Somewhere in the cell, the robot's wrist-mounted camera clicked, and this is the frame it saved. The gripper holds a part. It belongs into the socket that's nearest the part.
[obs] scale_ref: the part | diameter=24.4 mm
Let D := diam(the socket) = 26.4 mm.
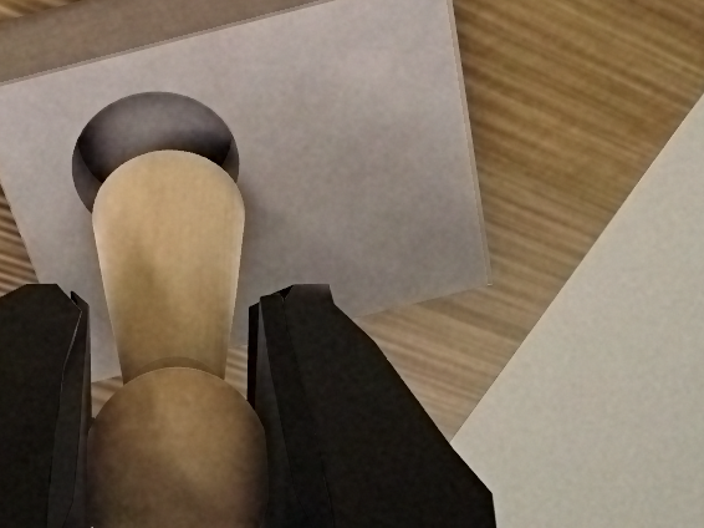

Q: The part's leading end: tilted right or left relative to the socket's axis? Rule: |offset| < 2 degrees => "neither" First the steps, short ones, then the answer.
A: Leading end at (168, 216)
50 mm back along its center line: (176, 468)
If it were straight, that would be at (183, 473)
The difference has a component of 6.1 px left
At about 9.37 px/mm, that's 6.1 / 9.37 = 0.7 mm
Its tail end leans asin(0.7 / 50) = 1° that way, so its leading end points right
Answer: neither

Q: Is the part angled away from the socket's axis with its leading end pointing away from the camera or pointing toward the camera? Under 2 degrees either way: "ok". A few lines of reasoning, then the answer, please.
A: If it were straight, the part would be seen about 33° from end-on
It's seen about 32° from end-on
Its tail end leans 33 - 32 = 1° toward the camera, so its leading end points away from the camera
Answer: ok

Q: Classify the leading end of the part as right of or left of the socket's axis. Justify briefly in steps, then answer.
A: Leading end at (168, 216), socket at (156, 167)
Gap along the axis ≈ 0.8 mm
Pushed straight in, it lands at (168, 214)
Its miss has a component of 10.5 px right
Scale that way ≈ 6.27 px/mm
Offset = 10.5 / 6.27 = 1.7 mm
Answer: Right

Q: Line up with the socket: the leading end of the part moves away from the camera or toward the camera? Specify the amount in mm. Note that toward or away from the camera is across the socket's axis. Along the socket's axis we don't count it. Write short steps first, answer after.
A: Leading end at (168, 216), socket at (156, 167)
Gap along the axis ≈ 0.8 mm
Pushed straight in, it lands at (168, 214)
Its miss has a component of 47.0 px away from the camera
Scale that way ≈ 5.45 px/mm
Offset = 47.0 / 5.45 = 8.6 mm
Answer: 8.6 mm toward
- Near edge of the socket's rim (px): (152, 91)
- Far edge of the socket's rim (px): (159, 238)
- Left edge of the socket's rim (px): (71, 172)
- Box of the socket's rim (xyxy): [71, 91, 239, 238]
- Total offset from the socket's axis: 8.8 mm
